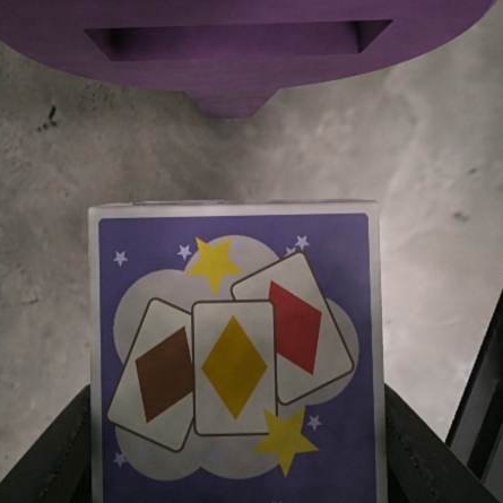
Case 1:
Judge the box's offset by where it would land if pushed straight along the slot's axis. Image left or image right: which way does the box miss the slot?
Image left
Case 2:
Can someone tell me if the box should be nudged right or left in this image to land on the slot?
It should be nudged right.
